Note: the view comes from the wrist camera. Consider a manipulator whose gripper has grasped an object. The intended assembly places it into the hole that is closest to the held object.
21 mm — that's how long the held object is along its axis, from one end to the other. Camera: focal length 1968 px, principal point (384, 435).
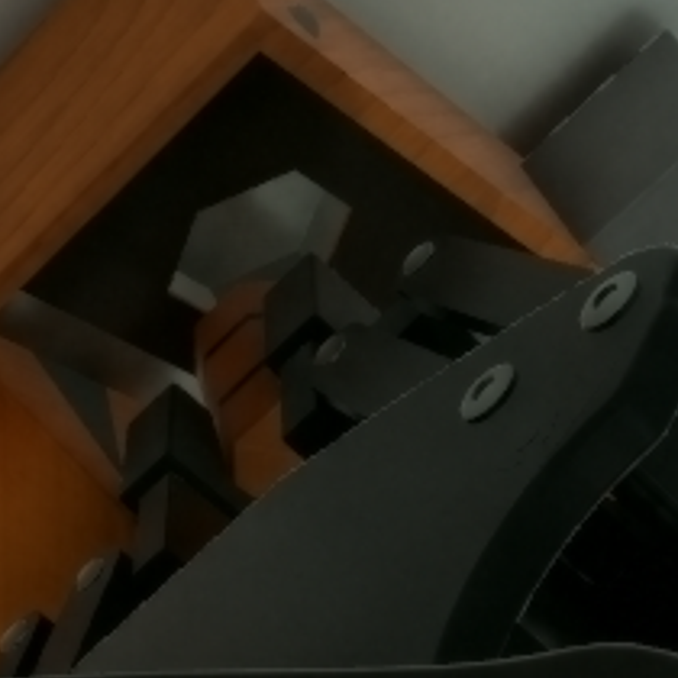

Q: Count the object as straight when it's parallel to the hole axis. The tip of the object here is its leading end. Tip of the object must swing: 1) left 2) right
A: 1

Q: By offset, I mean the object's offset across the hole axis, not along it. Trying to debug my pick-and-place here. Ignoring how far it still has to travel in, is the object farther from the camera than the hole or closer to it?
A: Farther

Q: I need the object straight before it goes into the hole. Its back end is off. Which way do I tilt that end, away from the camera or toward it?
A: Away from the camera.

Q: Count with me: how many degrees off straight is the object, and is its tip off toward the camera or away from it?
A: 17 degrees, away from the camera.

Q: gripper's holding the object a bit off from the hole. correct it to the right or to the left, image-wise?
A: to the right
